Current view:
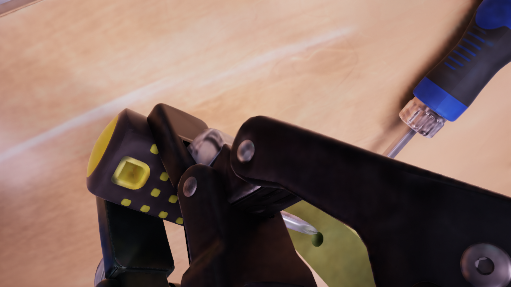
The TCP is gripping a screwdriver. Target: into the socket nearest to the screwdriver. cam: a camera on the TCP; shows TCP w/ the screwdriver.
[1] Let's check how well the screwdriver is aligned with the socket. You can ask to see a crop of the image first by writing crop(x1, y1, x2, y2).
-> crop(260, 187, 360, 287)
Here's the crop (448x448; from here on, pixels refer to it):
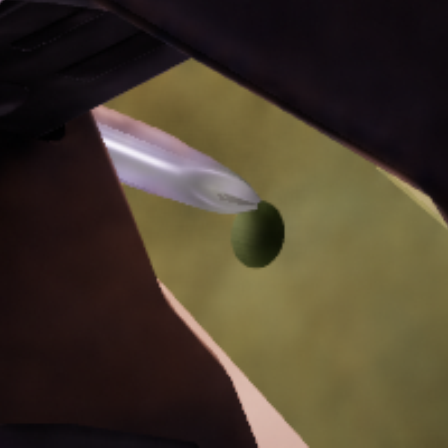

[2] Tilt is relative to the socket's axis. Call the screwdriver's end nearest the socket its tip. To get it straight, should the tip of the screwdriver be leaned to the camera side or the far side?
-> Lean it 9° to the far side.

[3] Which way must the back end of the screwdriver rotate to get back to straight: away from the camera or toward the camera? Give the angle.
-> Toward the camera, 9°

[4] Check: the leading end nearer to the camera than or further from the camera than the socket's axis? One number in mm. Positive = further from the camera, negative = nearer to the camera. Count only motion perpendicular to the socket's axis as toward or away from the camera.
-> -0.3

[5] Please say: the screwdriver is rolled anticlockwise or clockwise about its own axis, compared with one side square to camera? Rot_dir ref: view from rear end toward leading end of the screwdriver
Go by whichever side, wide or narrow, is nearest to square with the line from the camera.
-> clockwise

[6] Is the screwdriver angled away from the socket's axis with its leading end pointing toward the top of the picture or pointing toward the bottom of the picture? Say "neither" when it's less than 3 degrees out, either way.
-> down

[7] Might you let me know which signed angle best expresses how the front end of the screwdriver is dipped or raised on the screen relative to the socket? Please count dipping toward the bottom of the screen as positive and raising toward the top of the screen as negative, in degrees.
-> +5°
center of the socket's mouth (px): x=257, y=234
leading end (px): x=255, y=202
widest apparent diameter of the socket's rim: 68 px
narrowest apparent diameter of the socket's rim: 53 px
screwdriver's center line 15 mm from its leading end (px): x=145, y=157
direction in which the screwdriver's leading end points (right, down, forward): [0.79, 0.40, 0.45]
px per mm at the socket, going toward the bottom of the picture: 10.0
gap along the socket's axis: 1.7 mm
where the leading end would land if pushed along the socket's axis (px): x=265, y=205
